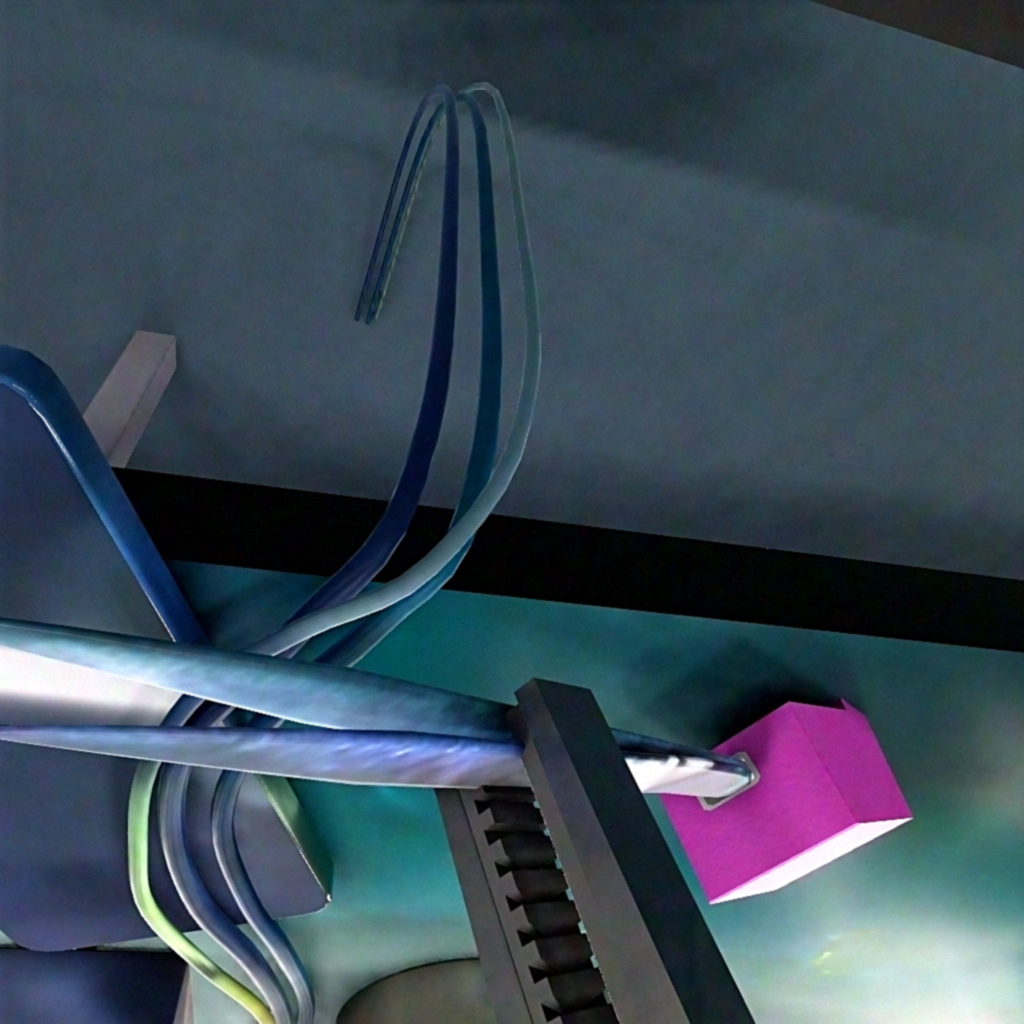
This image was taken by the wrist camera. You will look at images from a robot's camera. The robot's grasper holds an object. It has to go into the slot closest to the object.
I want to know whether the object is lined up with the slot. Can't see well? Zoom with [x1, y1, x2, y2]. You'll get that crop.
[640, 650, 850, 860]
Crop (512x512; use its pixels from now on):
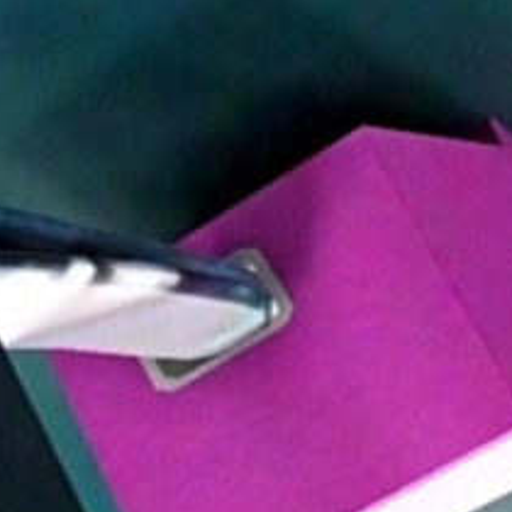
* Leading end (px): (235, 318)
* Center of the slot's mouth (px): (206, 319)
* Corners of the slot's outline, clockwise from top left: (134, 322), (247, 252), (282, 317), (166, 386)
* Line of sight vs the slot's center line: 27°
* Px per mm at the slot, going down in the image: 13.5
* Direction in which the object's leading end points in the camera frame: [0.66, 0.28, 0.70]
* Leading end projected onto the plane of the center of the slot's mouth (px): (258, 318)
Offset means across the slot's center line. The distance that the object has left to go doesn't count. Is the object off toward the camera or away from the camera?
toward the camera
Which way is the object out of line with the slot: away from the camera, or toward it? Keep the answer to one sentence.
It is out of line toward the camera.
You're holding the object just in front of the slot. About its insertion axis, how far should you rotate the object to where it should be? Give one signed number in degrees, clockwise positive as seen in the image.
+3°
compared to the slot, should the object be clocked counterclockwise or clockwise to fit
clockwise
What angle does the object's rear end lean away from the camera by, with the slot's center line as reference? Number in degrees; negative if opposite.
1
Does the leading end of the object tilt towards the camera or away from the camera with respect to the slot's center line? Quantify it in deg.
Towards, 1°
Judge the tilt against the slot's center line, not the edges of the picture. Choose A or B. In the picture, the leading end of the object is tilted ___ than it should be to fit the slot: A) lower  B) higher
A
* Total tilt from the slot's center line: 4°
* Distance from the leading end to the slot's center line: 4 mm
